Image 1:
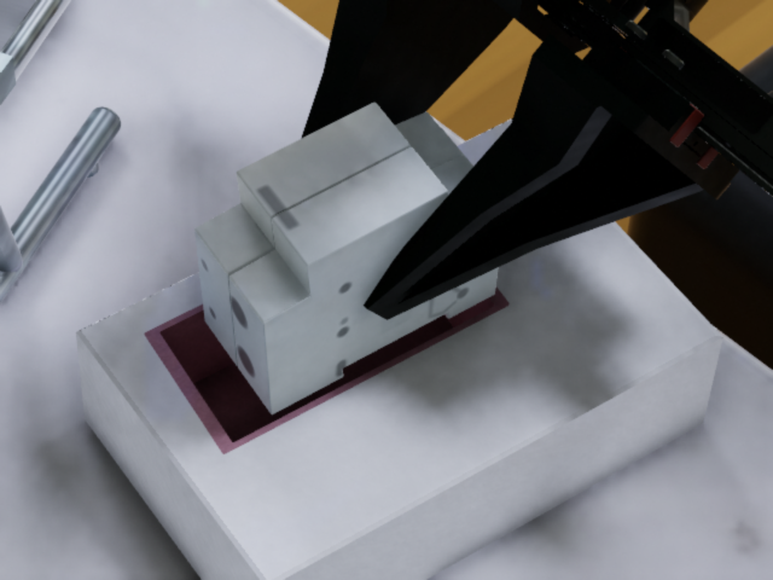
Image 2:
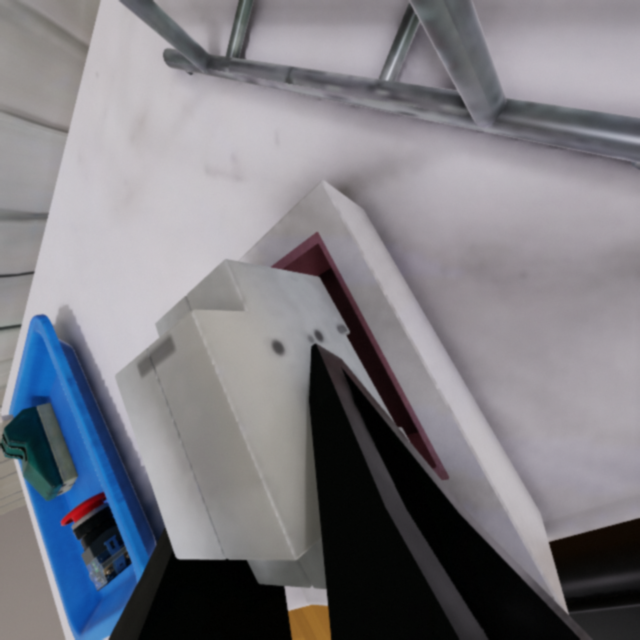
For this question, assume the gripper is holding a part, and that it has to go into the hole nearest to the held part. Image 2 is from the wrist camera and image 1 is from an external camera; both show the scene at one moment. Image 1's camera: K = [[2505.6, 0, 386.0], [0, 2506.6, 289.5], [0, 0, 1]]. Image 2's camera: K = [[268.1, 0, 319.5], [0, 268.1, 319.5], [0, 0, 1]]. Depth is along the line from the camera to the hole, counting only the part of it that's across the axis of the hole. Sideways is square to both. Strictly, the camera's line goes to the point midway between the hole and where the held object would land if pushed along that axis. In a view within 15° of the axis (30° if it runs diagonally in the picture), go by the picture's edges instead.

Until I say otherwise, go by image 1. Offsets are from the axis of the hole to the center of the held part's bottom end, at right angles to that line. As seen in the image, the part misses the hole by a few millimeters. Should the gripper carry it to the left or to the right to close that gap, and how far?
To the left, 6 mm

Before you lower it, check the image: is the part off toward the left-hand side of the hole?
No

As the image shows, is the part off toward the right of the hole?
Yes

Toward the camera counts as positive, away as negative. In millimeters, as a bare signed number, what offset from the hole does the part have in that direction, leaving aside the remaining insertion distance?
-2

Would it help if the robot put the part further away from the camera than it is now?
No

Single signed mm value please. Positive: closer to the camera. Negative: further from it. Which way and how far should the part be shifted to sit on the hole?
2
